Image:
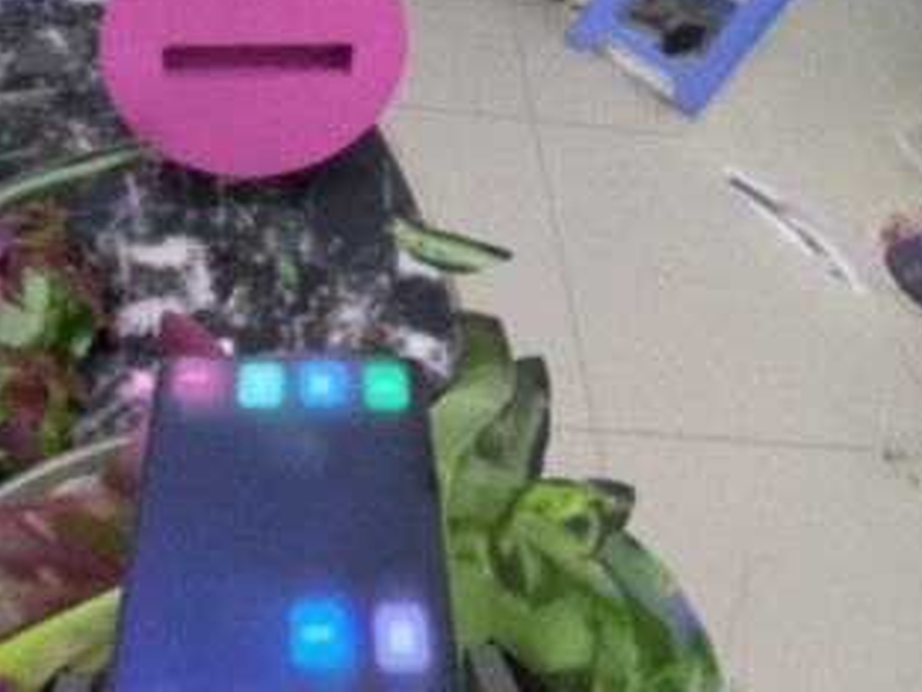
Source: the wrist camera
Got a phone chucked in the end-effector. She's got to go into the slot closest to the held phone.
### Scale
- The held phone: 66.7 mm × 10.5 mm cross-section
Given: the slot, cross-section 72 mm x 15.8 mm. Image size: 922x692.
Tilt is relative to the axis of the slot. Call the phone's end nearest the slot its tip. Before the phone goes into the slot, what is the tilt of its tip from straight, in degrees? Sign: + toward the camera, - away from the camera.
+8°
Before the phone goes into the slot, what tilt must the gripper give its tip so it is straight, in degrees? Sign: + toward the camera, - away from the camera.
-8°
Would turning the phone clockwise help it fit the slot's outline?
Yes.
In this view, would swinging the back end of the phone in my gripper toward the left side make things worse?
Yes
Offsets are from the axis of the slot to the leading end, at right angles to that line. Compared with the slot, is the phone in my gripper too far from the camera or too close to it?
It's too far from the camera.
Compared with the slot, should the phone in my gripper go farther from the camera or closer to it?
It should go closer to the camera.
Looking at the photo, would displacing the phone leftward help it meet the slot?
No
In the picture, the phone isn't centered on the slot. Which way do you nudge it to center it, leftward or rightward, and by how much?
Rightward, 5 mm
